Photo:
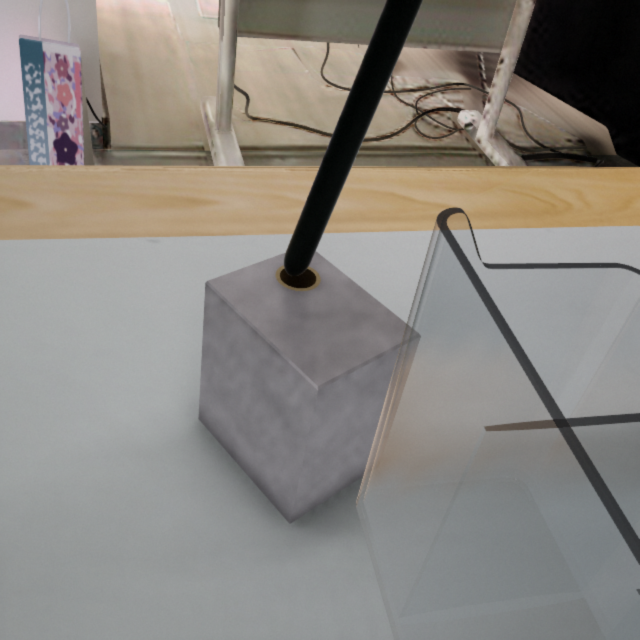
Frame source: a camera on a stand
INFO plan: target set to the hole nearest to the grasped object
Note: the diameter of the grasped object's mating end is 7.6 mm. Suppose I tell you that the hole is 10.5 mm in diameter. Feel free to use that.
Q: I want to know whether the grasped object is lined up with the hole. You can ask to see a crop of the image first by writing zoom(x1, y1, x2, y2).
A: zoom(230, 180, 350, 300)
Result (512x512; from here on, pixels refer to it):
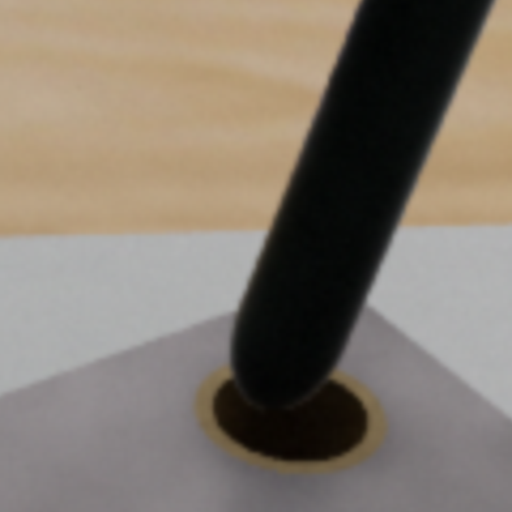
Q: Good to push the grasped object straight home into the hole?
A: No. Tilt the grasped object's back end 11 degrees left, pivoting on its leading end. Move the grasped object 2.1 mm right. Then guide it straight in.
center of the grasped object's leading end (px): (260, 402)
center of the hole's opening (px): (290, 413)
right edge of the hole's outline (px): (368, 425)
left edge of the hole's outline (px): (212, 401)
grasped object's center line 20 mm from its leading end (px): (362, 157)
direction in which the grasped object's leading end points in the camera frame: [-0.34, 0.73, 0.59]
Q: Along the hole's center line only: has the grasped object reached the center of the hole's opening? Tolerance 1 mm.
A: yes
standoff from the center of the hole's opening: 0.5 mm
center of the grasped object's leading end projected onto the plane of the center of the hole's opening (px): (260, 408)
